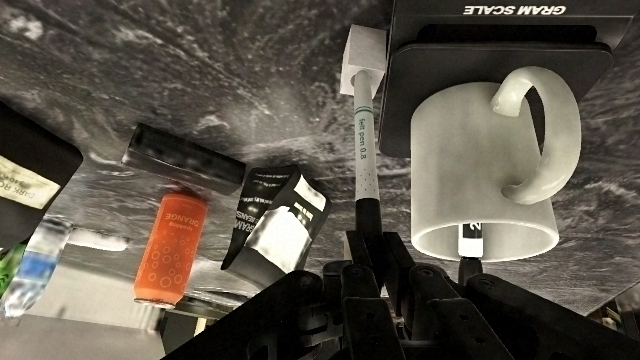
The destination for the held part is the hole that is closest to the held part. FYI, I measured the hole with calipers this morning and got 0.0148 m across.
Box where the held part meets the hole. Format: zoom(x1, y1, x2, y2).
zoom(330, 30, 430, 130)
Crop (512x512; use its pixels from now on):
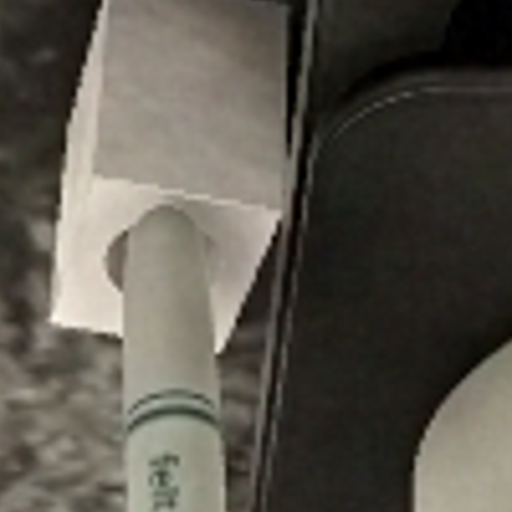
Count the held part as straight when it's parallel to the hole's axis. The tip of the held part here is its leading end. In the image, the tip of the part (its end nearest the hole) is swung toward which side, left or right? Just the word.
left
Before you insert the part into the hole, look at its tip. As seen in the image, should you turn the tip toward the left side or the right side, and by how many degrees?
The right side, 5 degrees
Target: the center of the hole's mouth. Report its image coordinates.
[163, 263]
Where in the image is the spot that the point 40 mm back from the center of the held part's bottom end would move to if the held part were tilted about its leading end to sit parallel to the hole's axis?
[145, 488]
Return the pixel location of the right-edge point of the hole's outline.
[222, 265]
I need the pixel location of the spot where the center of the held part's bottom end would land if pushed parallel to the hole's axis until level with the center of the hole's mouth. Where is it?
[163, 214]
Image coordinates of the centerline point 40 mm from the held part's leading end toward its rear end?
[176, 494]
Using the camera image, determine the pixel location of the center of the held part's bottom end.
[163, 220]
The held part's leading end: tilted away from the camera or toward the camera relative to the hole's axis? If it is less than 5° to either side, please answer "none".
none
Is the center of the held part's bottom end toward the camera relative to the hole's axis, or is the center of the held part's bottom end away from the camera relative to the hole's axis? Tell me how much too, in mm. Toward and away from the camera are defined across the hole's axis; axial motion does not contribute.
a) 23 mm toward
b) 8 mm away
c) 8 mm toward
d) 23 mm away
c
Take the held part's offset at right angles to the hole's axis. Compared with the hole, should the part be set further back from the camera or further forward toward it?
Further back
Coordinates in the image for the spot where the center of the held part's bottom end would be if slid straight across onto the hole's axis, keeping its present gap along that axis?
[162, 269]
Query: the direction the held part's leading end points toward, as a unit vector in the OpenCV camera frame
[0.02, -0.90, 0.44]
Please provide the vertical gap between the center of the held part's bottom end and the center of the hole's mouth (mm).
1 mm
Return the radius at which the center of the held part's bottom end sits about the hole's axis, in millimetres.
8 mm
